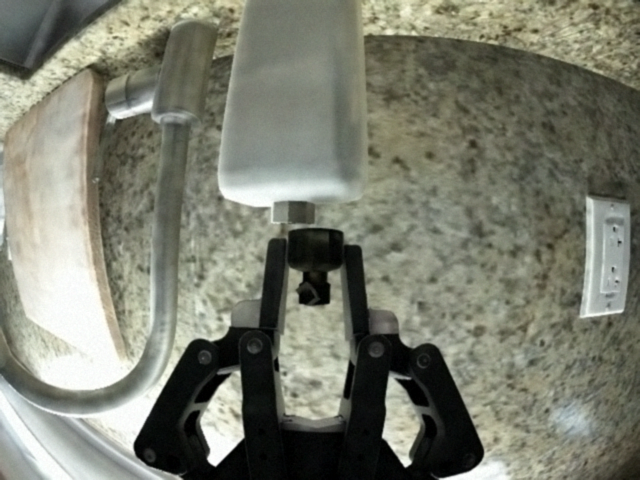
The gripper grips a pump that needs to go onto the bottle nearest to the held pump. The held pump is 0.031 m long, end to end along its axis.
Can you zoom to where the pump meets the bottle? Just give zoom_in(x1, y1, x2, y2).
zoom_in(230, 180, 390, 340)
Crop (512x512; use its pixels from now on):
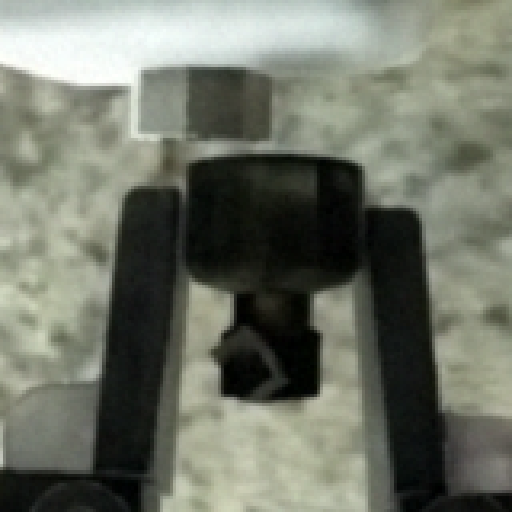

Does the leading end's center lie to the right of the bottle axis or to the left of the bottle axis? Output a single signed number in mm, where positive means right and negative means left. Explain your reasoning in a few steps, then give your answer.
Leading end at (275, 166), bottle at (199, 138)
Gap along the axis ≈ 3.6 mm
Pushed straight on, it lands at (276, 139)
Its miss has a component of 77.0 px right
Scale that way ≈ 7.39 px/mm
Offset = 77.0 / 7.39 = 10.4 mm
=> +10.4

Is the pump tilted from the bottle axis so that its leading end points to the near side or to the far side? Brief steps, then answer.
Leading end at (275, 166)
30 mm back along its center line: (269, 395)
If it were straight, that would be at (269, 390)
The difference has a component of 6.2 px to the near side
At about 1.82 px/mm, that's 6.2 / 1.82 = 3.4 mm
Its back end leans asin(3.4 / 30) = 7° that way, so its leading end points to the far side
=> Far side

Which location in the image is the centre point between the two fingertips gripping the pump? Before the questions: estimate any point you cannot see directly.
(272, 228)

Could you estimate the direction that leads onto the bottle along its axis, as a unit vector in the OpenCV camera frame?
[0.03, -1.00, -0.02]

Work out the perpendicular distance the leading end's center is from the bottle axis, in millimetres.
12.8
